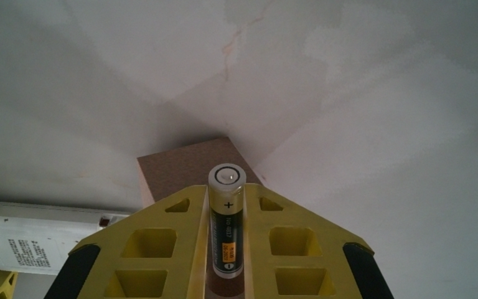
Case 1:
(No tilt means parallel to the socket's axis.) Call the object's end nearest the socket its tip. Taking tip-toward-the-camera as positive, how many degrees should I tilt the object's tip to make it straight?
4 degrees
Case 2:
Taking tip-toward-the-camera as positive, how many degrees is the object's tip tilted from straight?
-4 degrees
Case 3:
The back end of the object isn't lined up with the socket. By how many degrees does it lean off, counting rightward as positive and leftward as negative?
-2°
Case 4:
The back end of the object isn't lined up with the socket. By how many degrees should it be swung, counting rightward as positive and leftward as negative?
+2°
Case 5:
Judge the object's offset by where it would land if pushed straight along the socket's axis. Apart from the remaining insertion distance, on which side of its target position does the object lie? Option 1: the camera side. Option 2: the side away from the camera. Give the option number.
1
